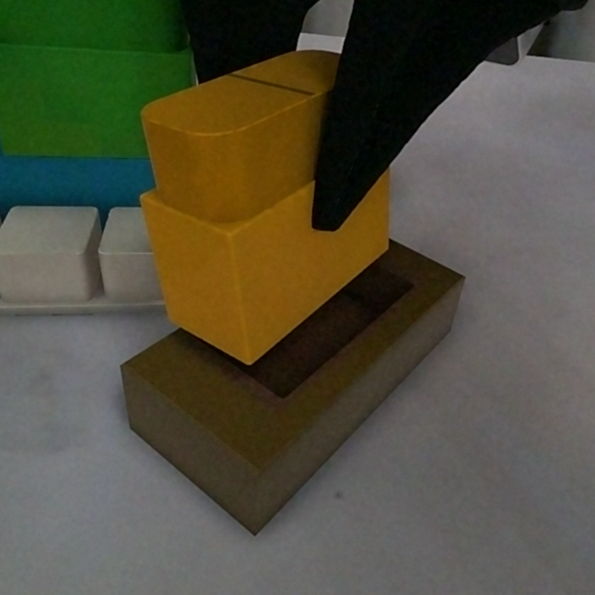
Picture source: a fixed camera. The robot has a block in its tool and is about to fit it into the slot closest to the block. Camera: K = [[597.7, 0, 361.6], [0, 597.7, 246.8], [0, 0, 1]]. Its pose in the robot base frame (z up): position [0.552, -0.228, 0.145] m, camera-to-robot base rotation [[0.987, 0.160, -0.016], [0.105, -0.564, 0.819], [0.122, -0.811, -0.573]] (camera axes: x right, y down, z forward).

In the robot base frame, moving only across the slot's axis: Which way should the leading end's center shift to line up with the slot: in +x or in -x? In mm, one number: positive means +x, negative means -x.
9

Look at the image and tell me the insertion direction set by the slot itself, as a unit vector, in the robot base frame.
[0.00, 0.00, -1.00]

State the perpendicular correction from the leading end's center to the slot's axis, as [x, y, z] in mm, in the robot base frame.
[8.6, 2.3, 0.0]

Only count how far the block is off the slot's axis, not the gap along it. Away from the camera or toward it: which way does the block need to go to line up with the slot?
away

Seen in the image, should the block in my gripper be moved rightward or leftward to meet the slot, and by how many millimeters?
Rightward, 9 mm

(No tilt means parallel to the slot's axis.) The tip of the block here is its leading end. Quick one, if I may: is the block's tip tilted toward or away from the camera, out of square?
Toward

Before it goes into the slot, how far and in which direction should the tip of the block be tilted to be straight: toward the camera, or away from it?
2° away from the camera

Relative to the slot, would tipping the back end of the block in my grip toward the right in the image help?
Yes

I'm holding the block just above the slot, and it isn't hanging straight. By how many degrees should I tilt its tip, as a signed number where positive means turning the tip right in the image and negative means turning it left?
-7°

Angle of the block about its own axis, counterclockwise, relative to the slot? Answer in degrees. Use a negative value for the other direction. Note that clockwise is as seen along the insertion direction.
1

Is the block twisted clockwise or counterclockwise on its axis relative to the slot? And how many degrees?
1° counterclockwise
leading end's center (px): (287, 281)
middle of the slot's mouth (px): (315, 309)
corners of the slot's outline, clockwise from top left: (197, 338), (339, 244), (415, 285), (283, 399)
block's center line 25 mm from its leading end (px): (280, 205)
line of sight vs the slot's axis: 49°
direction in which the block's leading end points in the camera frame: [0.01, 0.83, 0.56]
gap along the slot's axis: 11 mm
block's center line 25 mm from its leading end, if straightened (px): (292, 207)
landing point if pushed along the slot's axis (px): (285, 310)
